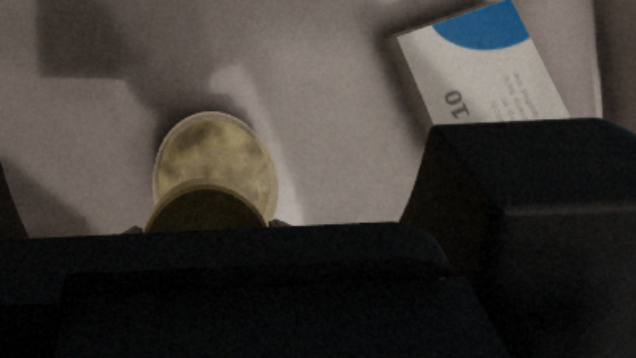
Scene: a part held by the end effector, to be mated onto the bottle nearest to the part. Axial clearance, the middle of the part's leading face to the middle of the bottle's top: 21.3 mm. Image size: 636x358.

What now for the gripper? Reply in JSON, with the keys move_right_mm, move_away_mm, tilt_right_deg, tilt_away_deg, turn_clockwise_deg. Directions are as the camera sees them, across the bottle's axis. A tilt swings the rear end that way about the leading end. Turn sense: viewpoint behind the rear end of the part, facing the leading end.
{"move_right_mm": 7.8, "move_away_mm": -5.0, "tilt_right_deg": 1, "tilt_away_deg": 1, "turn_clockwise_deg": 0}
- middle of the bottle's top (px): (221, 202)
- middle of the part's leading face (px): (206, 249)
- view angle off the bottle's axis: 14 degrees
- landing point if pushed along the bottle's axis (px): (202, 225)
